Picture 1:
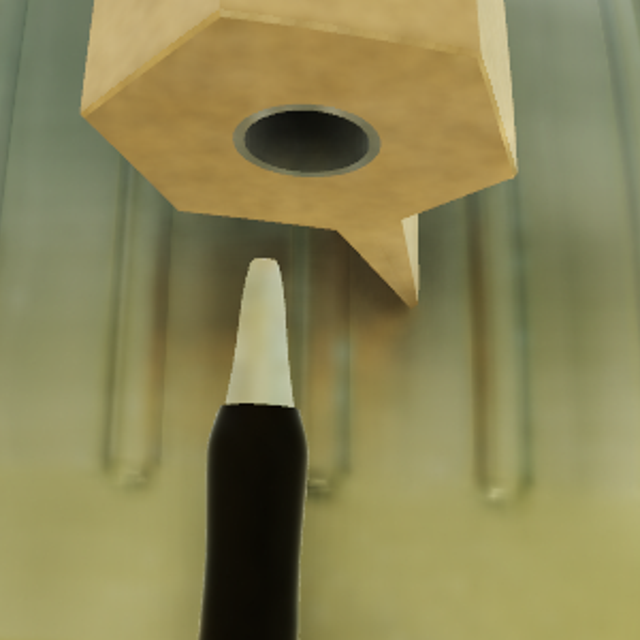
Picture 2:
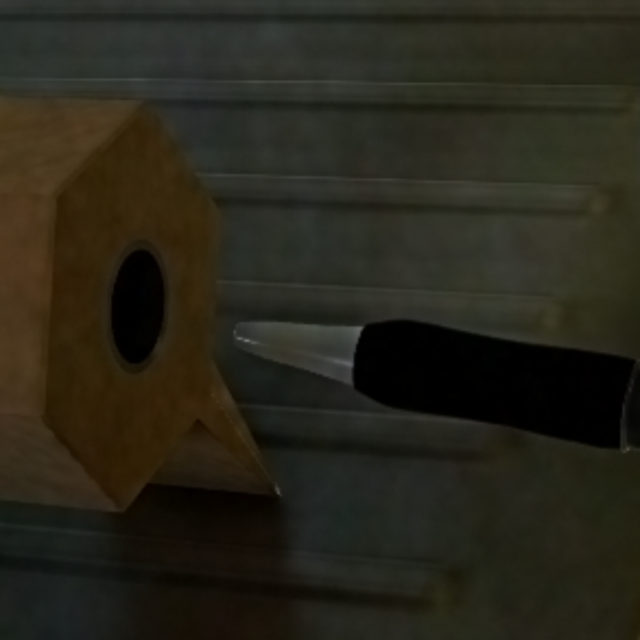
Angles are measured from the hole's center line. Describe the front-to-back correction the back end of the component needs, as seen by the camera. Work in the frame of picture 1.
Leaning toward the camera
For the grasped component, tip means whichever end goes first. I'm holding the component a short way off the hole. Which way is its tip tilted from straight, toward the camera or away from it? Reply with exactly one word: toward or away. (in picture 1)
toward
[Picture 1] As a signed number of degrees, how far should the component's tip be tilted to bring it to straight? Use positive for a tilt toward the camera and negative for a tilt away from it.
-9°
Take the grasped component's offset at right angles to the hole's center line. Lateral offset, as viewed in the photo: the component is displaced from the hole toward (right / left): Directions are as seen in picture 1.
Left
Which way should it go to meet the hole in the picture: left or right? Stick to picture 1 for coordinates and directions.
Right
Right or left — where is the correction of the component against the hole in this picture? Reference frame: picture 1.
Right
